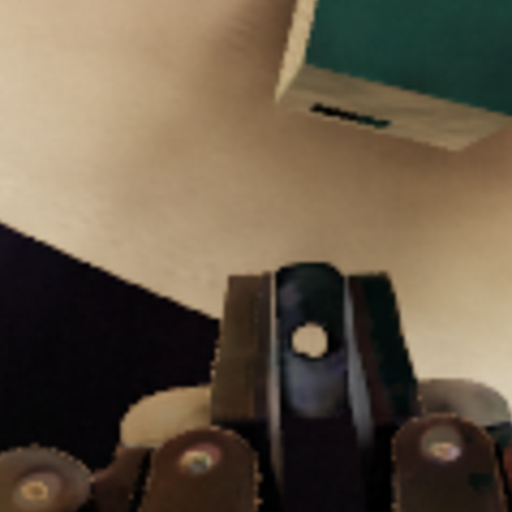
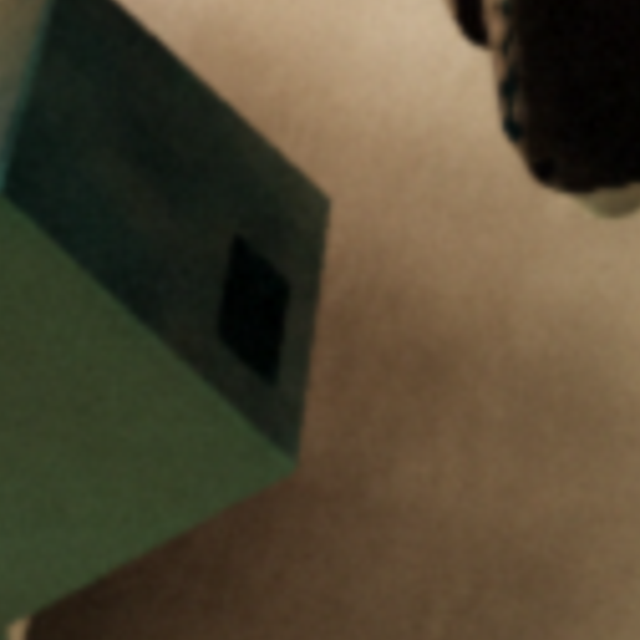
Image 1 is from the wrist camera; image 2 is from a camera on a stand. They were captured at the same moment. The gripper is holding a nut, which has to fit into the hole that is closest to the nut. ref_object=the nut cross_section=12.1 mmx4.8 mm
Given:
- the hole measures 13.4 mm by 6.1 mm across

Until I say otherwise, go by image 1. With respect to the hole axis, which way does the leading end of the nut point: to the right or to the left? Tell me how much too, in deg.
15° left
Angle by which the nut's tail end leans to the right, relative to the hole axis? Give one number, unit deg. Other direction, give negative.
15
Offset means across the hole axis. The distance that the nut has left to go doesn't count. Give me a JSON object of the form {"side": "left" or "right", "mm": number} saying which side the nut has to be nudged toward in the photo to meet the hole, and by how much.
{"side": "right", "mm": 2}
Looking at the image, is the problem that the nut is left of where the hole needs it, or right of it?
It's left of it.
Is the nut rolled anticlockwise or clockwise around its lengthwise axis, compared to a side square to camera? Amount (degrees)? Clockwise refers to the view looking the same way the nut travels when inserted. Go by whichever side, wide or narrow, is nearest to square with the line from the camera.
Can't tell exactly from this view: probably between 13° clockwise and 15° anticlockwise. A closer look or another angle would help.
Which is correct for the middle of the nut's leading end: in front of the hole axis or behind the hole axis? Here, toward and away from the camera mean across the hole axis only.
Behind
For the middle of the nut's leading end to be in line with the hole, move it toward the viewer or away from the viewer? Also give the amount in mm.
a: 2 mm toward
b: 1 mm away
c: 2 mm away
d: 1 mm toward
a
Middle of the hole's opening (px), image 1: (350,116)
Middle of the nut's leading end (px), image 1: (305,263)
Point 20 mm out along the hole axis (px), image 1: (326,233)
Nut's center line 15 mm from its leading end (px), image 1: (310,353)
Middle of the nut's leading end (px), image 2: (557,183)
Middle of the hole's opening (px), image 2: (254,308)
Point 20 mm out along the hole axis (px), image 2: (470,180)
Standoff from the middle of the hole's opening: 25 mm
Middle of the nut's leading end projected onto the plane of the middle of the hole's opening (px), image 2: (276,346)
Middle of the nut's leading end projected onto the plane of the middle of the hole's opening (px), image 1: (336,116)
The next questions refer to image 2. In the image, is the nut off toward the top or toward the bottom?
Bottom
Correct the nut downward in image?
No
